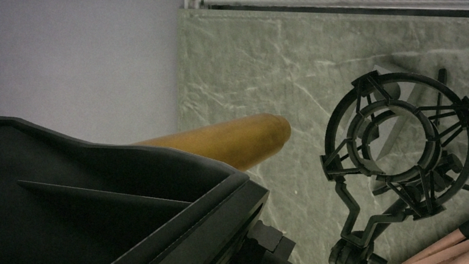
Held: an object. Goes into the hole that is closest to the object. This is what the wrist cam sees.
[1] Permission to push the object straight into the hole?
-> Not yet. Swing the object's back end 10° away from the viewer, pivoting on its leading end. Shift the object 4.9 mm toward the top of the picture. Then guide it straight in.
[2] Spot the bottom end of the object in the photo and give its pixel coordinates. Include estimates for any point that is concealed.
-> (276, 130)
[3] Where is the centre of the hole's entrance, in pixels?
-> (386, 91)
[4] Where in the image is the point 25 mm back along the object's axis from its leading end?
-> (262, 135)
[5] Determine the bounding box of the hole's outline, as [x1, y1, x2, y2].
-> [373, 78, 400, 105]
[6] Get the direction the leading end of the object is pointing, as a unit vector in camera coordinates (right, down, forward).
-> [0.48, -0.15, 0.86]
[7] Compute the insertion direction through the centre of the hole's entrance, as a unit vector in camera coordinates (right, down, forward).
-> [0.62, -0.17, 0.76]
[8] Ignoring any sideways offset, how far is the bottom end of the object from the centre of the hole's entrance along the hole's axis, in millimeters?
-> Unclear at this size: about 223 to 277 mm. A closer look would help.
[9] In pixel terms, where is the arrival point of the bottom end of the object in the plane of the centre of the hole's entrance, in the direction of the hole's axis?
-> (388, 95)
